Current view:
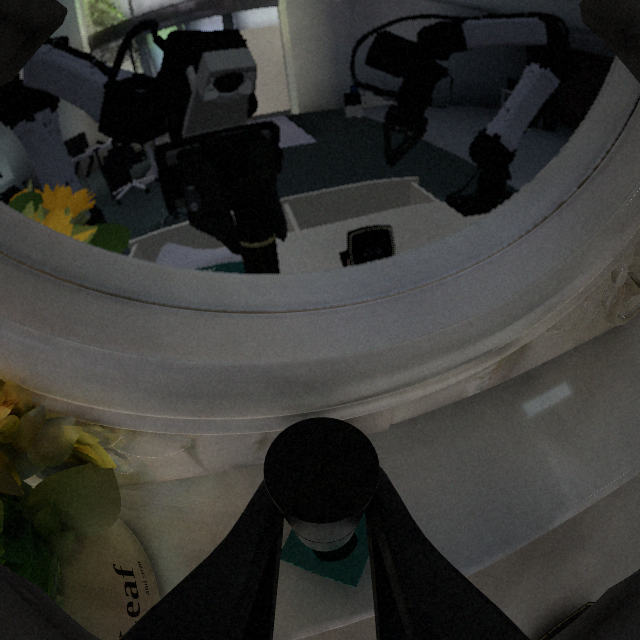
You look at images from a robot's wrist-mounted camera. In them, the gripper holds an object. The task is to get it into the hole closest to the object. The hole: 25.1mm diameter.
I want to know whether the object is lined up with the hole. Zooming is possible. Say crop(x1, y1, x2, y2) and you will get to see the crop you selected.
crop(240, 420, 400, 580)
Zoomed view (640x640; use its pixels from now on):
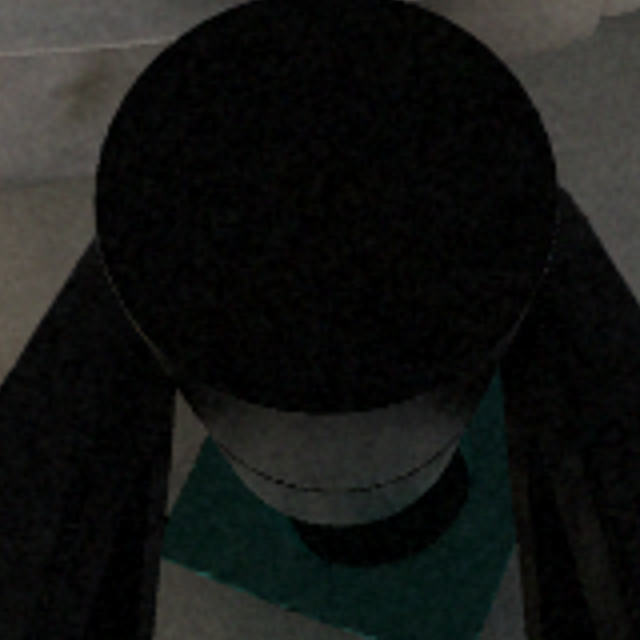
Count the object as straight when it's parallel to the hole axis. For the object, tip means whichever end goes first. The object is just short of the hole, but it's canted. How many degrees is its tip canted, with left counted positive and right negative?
+4°
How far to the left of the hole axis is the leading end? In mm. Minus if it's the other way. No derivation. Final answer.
1.2
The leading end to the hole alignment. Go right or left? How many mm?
Right, 1.2 mm
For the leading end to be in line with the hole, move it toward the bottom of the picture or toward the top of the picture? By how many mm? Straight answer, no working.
Down, 3.2 mm
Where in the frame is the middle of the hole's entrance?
(363, 464)
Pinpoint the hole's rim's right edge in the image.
(473, 460)
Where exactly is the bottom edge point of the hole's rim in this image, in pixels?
(364, 566)
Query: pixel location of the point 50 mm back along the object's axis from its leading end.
(332, 299)
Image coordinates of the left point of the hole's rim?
(253, 465)
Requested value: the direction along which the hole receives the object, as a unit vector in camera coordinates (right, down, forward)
[0.09, 0.71, 0.70]
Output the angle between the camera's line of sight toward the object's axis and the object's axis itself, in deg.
9 degrees
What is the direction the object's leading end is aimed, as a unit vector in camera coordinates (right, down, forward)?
[0.02, 0.71, 0.70]
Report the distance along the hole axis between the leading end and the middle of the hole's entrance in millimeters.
Hard to tell from nearly end-on: roughly 7 to 24 mm. A side view would settle it.
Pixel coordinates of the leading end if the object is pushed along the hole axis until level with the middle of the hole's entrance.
(352, 439)
